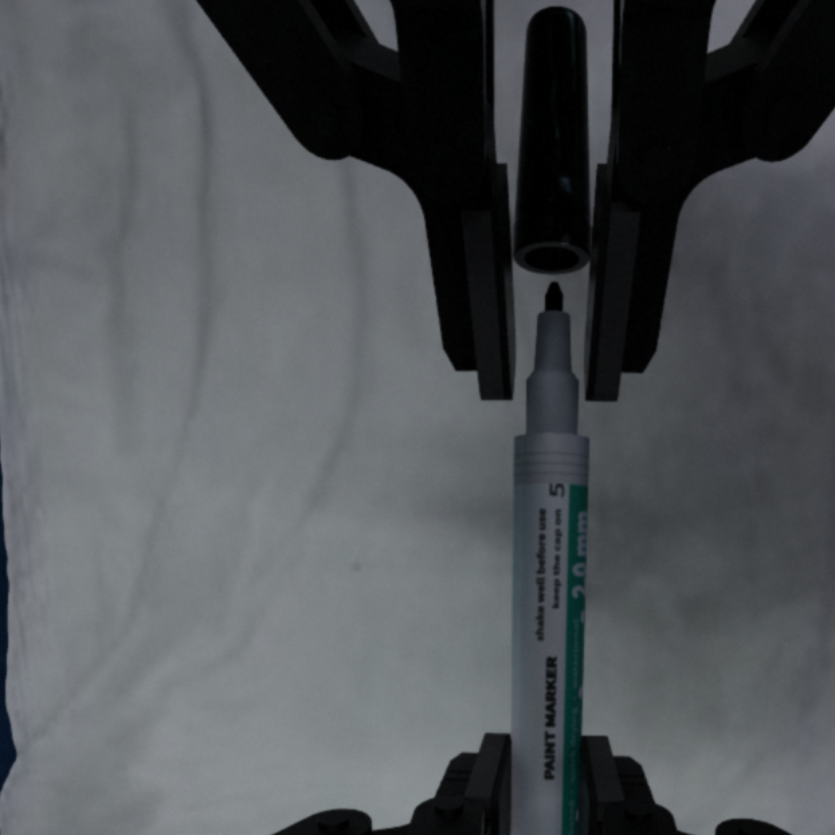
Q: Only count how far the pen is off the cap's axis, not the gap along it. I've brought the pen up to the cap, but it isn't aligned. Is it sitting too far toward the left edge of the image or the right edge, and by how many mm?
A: The right edge, 1 mm
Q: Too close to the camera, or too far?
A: Too close.
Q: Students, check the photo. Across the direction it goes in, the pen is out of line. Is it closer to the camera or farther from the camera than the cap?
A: Closer
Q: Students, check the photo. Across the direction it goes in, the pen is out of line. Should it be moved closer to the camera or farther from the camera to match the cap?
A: Farther
